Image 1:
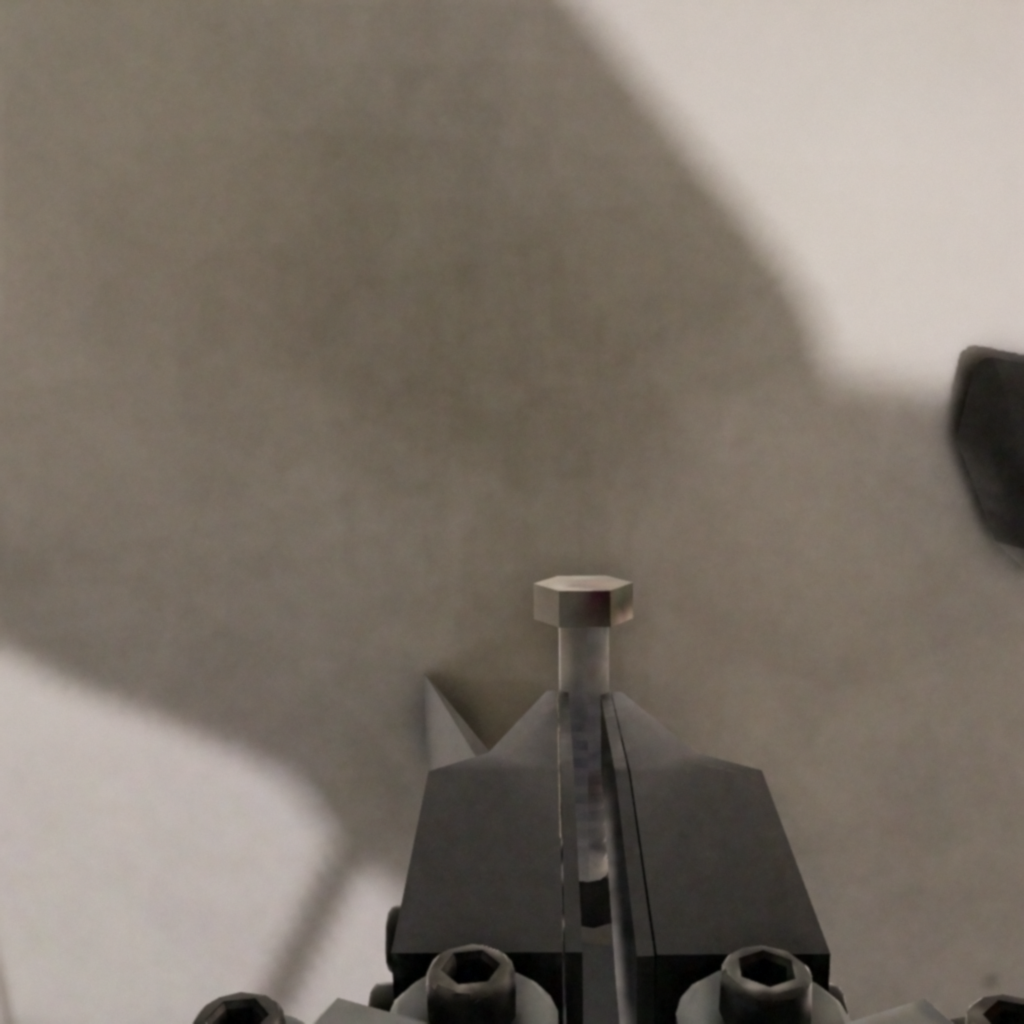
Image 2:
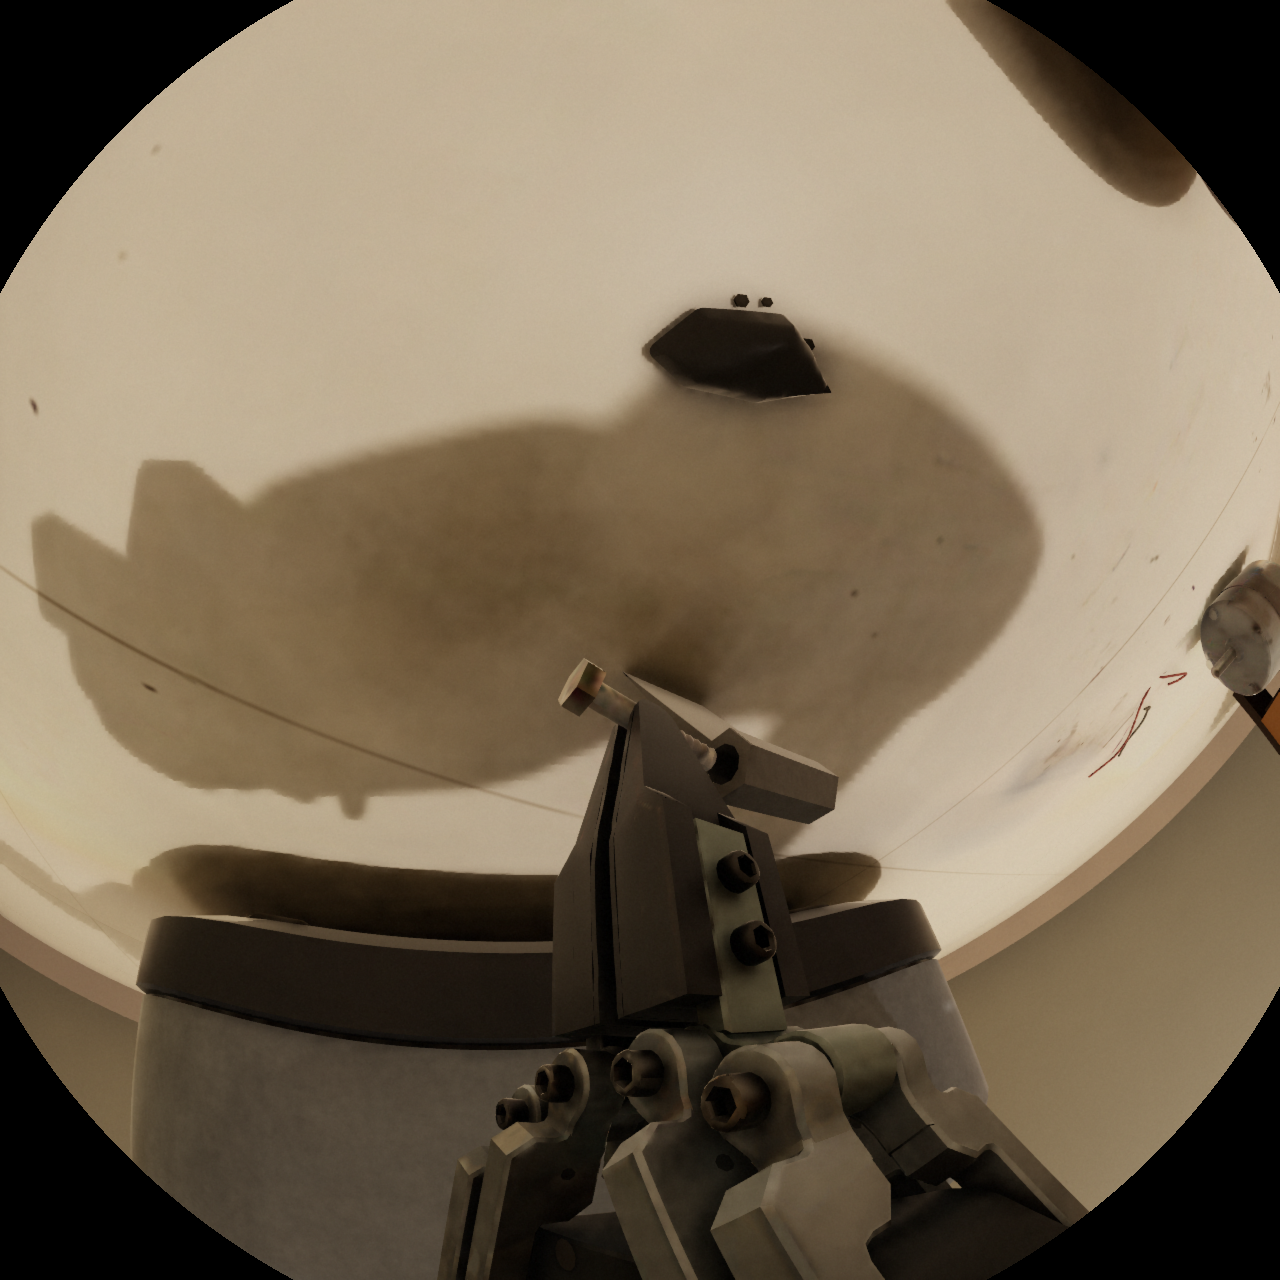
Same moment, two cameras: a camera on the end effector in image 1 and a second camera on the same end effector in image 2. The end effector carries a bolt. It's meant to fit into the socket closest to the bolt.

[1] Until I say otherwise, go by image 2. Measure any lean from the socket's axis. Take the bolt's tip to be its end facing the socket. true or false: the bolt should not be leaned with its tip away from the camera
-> false
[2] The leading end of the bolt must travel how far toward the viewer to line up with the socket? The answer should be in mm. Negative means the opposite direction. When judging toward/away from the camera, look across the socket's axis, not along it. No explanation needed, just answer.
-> 0
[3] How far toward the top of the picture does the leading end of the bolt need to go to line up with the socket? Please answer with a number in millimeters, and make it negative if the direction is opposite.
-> 0
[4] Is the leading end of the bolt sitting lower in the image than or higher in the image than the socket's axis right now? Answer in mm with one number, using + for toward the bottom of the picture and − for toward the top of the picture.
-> 0
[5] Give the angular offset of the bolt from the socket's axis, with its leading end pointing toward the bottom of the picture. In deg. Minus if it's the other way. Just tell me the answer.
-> 9.6
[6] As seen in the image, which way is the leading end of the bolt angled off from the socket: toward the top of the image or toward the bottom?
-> bottom
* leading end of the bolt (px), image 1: [585, 873]
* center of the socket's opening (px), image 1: [587, 900]
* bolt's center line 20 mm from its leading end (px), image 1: [584, 701]
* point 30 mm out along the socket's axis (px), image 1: [591, 671]
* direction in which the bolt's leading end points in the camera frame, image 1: [0.01, 0.99, 0.11]
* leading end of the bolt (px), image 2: [709, 761]
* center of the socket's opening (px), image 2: [723, 764]
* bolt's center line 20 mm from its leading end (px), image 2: [631, 716]
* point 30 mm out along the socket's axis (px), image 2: [607, 723]
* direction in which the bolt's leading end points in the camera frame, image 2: [0.81, 0.52, 0.27]
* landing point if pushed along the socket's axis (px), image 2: [722, 765]
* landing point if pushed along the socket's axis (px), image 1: [585, 901]
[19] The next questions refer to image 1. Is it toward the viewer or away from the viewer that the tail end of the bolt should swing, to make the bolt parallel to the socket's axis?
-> toward
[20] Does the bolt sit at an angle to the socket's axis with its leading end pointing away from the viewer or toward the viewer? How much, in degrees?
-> 15.3 degrees toward
